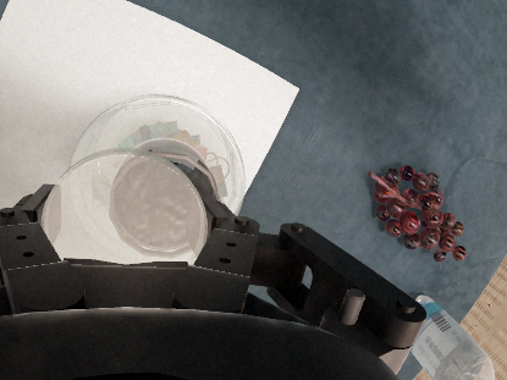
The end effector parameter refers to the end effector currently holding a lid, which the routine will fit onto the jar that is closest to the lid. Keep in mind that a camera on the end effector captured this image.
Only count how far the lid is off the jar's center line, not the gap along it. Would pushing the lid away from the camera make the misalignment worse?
No
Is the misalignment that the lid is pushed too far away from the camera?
No
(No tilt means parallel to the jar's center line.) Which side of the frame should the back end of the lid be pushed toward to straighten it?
Left
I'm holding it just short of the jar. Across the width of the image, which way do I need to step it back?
To the right.
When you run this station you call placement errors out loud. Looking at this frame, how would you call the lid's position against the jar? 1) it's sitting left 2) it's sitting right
1
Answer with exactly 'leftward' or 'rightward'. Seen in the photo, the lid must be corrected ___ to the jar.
rightward
